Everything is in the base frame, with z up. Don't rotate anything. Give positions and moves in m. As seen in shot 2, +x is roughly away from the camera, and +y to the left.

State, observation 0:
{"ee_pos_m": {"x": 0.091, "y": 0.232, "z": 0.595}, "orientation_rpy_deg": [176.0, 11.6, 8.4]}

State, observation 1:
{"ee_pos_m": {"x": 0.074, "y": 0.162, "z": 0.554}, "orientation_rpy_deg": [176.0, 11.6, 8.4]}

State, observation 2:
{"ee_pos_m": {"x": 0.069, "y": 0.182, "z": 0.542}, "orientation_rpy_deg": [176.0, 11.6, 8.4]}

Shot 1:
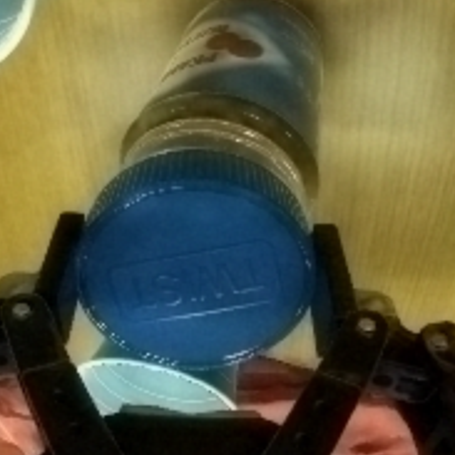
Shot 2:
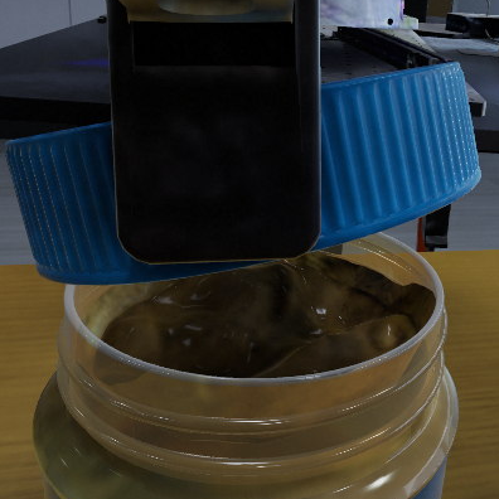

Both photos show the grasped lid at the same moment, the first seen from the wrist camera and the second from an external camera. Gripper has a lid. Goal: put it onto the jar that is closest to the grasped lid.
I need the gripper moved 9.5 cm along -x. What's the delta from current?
{"x": -0.095, "y": 0.000, "z": 0.000}
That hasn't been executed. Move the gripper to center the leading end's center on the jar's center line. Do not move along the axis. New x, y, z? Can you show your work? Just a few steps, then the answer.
Now at {"x": 0.069, "y": 0.182, "z": 0.542}
Move by {"x": -0.001, "y": 0.000, "z": 0.000}
x: 0.069 - 0.001 = 0.068
y: 0.182 + 0.000 = 0.182
z: 0.542 + 0.000 = 0.542
=> {"x": 0.068, "y": 0.182, "z": 0.542}
